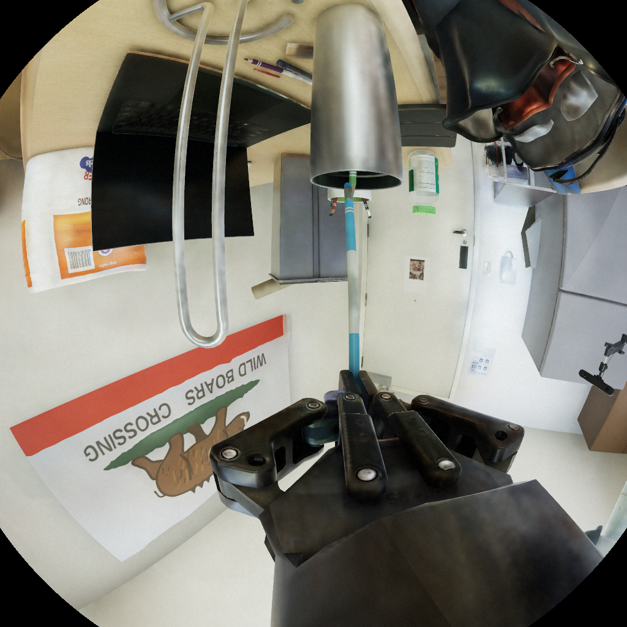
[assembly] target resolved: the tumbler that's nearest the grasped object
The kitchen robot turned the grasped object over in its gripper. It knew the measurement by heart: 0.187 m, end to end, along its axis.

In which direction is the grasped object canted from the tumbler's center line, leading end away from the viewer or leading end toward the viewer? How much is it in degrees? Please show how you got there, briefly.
If it were straight, the grasped object would be seen about 78° from end-on
It's seen about 46° from end-on
Its back end leans 78 - 46 = 32° toward the viewer, so its leading end points away from the viewer
Final answer: away, 32 degrees

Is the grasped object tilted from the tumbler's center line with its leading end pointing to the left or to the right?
left

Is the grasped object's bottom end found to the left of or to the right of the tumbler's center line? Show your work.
Leading end at [347, 184], tumbler at [356, 181]
Gap along the axis ≈ 2.2 mm
Pushed straight in, it lands at [347, 181]
Its miss has a component of 8.9 px to the left
Scale that way ≈ 1.17 px/mm
Offset = 8.9 / 1.17 = 7.6 mm
Final answer: left

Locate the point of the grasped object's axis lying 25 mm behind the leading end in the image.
[349, 206]

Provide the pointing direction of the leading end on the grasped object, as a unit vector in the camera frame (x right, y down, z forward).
[0.02, -0.96, 0.27]

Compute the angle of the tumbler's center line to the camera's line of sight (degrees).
78 degrees

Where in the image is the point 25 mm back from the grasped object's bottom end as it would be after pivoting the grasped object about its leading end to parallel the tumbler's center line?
[347, 212]

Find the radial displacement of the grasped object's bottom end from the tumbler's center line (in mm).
7.5 mm
